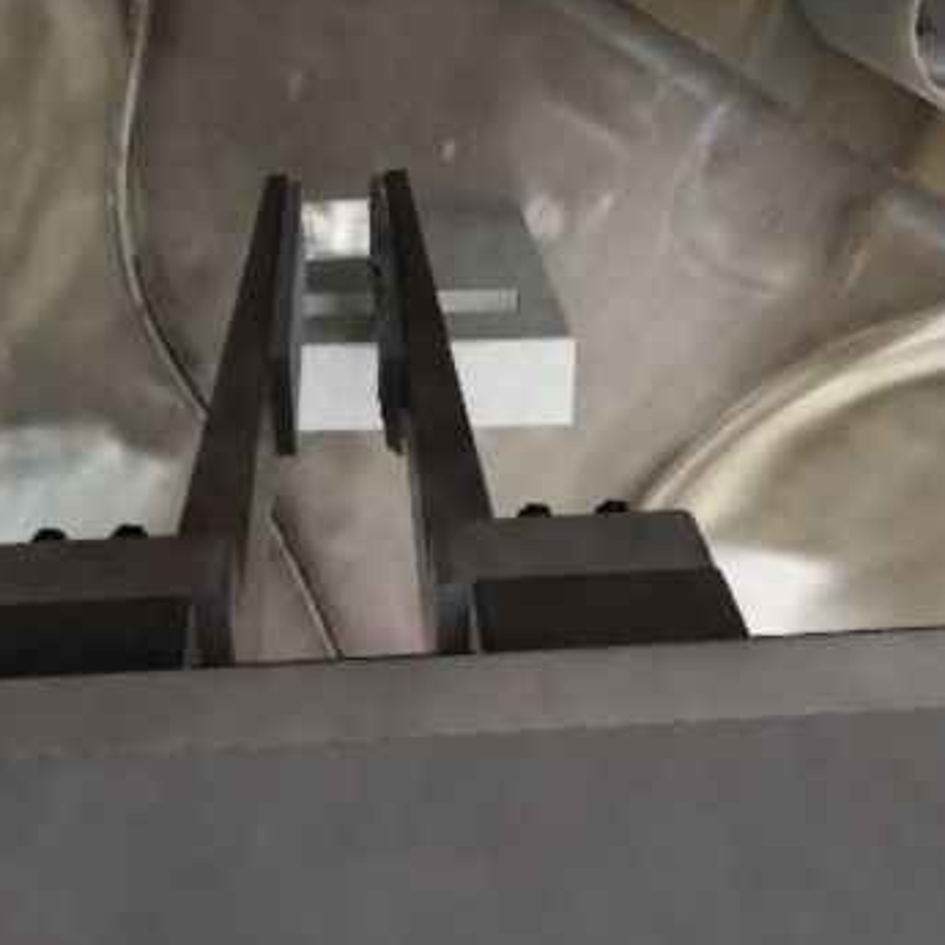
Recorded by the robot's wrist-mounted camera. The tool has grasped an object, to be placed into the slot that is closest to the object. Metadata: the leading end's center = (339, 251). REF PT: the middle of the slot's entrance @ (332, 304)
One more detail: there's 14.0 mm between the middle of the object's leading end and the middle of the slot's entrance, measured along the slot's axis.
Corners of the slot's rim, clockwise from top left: (289, 295), (377, 293), (377, 313), (286, 315)
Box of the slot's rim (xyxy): [286, 293, 377, 315]
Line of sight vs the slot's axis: 57°
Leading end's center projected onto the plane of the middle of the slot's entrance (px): (341, 313)
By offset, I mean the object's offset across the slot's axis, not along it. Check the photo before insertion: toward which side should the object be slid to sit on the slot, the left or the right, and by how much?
The left, 2 mm
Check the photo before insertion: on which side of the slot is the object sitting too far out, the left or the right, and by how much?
The right, 2 mm
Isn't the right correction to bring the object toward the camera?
No
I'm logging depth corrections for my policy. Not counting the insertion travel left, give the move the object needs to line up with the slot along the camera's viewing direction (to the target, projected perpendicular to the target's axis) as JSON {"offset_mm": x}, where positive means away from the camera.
{"offset_mm": 3}
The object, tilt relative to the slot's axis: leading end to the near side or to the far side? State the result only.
Far side
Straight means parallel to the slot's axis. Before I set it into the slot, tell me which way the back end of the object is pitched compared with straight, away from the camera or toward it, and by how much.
Toward the camera by 22°
